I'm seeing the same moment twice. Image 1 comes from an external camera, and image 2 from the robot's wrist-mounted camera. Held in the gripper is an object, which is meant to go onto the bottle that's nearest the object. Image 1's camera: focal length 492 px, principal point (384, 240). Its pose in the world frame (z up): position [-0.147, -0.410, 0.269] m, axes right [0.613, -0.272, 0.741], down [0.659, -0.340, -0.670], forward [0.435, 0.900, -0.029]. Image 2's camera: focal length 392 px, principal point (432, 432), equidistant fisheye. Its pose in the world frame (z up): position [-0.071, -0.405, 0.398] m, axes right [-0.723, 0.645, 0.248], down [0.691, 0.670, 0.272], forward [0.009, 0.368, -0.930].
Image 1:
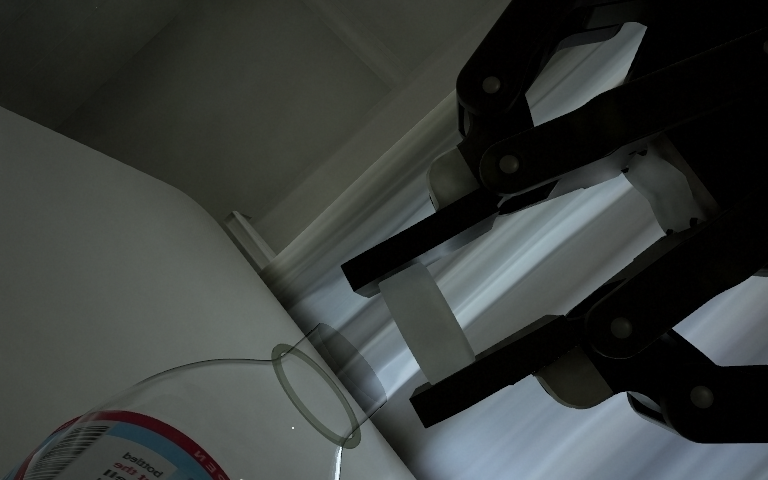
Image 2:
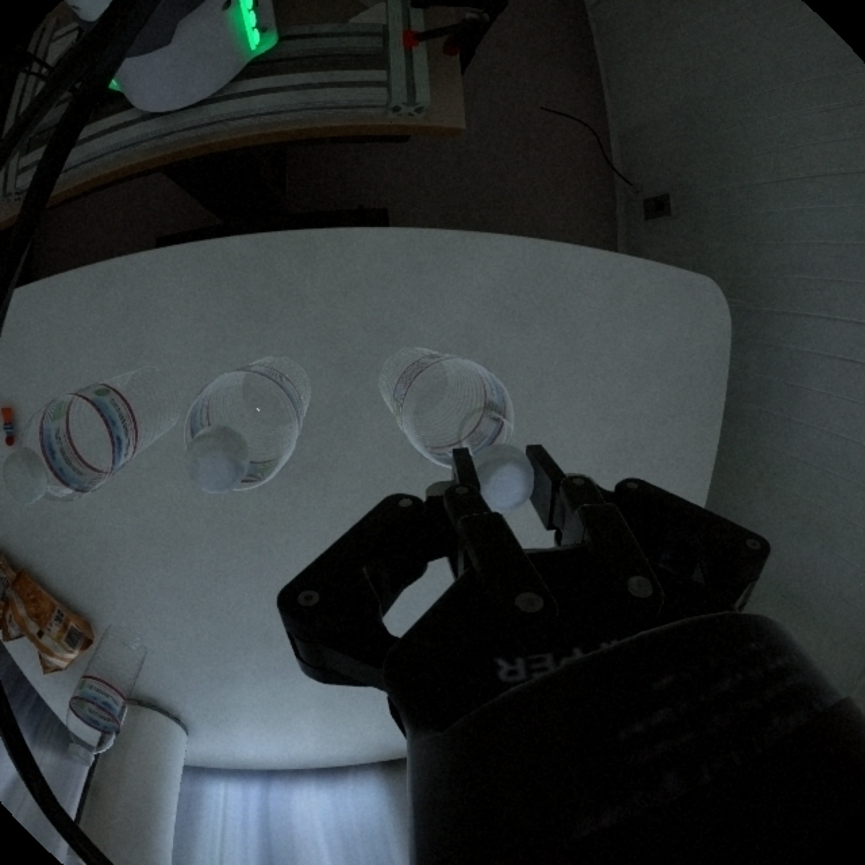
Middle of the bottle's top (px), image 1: (352, 361)
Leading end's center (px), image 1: (405, 333)
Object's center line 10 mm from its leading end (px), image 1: (442, 313)
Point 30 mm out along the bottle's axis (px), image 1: (454, 270)
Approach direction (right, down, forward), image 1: [-0.74, 0.67, 0.03]
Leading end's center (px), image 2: (498, 473)
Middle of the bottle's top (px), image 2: (493, 441)
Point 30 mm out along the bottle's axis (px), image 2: (523, 464)
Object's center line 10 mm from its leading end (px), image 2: (503, 484)
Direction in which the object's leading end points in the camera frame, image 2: [-0.03, -0.35, 0.94]
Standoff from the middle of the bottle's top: 12 mm
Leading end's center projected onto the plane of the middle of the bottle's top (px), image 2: (488, 464)
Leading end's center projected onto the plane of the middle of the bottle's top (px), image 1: (369, 365)

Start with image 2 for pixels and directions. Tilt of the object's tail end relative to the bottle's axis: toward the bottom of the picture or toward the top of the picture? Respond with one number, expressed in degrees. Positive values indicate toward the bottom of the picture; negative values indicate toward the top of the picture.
4.3

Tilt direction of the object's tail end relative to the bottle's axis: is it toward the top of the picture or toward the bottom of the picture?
Down

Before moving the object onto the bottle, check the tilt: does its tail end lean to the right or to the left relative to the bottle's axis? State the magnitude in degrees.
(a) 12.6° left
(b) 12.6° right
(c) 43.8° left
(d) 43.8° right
a

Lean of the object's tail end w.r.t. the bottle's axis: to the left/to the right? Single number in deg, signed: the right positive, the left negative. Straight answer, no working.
-12.6

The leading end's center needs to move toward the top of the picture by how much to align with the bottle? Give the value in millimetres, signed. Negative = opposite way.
11

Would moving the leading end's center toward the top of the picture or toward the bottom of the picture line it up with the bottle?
Up

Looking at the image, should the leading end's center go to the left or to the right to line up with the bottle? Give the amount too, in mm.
2 mm right

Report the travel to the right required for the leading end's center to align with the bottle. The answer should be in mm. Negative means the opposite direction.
2

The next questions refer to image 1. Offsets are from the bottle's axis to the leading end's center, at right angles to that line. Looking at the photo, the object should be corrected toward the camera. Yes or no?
Yes

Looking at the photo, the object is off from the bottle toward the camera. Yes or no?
No
